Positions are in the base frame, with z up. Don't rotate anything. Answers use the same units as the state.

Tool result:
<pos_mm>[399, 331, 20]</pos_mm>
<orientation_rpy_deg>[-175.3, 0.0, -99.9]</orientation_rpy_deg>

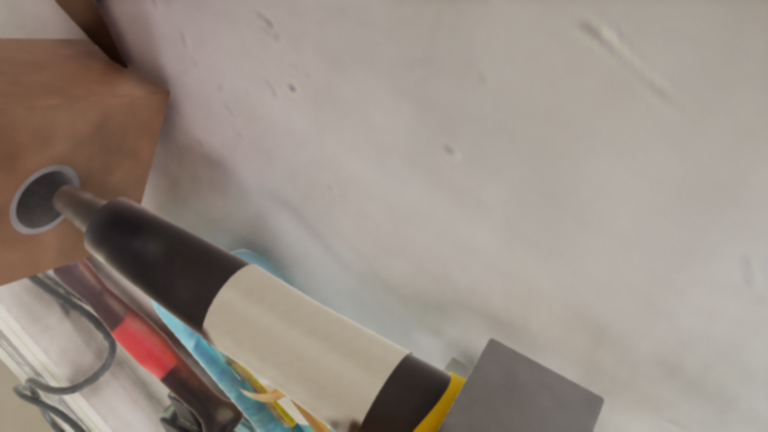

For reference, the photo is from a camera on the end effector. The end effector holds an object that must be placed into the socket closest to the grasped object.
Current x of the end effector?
399
